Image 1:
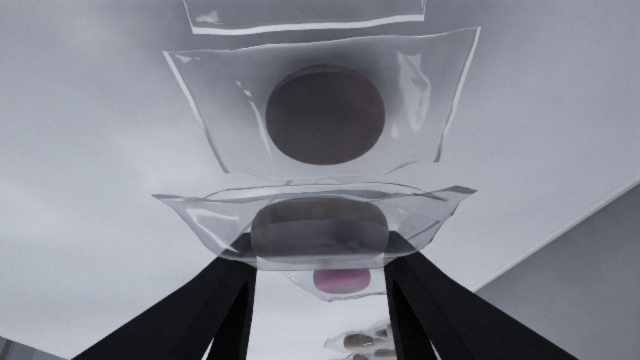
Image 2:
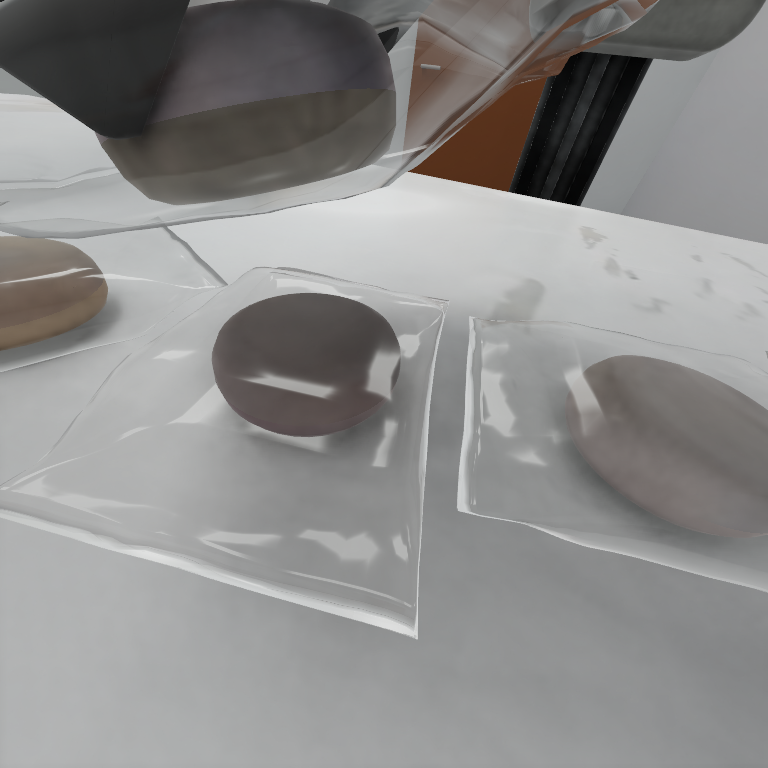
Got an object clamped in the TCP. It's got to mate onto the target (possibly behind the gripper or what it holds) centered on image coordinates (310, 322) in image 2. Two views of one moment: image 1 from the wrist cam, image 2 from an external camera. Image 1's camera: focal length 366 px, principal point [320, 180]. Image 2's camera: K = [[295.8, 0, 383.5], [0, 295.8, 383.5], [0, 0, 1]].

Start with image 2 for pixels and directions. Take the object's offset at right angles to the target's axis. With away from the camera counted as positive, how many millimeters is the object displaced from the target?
6 mm
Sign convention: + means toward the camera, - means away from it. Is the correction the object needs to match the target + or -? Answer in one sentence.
The correction is +.
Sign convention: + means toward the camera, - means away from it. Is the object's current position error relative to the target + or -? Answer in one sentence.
The error is -.
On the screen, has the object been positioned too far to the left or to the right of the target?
It has been positioned too far to the left.
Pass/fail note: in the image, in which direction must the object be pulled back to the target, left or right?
Right
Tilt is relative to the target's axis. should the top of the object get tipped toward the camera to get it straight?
yes
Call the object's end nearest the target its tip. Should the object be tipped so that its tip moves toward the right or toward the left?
Its tip should move toward the left.
